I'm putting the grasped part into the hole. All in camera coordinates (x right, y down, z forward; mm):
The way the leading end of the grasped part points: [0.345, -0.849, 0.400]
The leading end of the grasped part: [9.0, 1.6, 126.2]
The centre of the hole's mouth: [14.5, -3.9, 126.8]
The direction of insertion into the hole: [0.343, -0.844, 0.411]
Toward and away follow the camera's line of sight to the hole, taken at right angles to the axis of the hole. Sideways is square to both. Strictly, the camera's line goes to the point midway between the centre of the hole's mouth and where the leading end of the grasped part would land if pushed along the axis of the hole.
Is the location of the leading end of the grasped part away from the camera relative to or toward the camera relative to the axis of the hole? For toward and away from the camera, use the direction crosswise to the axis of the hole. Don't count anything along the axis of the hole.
away
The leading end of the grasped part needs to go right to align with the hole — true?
yes
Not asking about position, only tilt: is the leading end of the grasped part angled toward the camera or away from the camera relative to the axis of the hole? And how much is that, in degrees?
toward, 1°
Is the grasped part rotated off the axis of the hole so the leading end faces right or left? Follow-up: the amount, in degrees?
0°
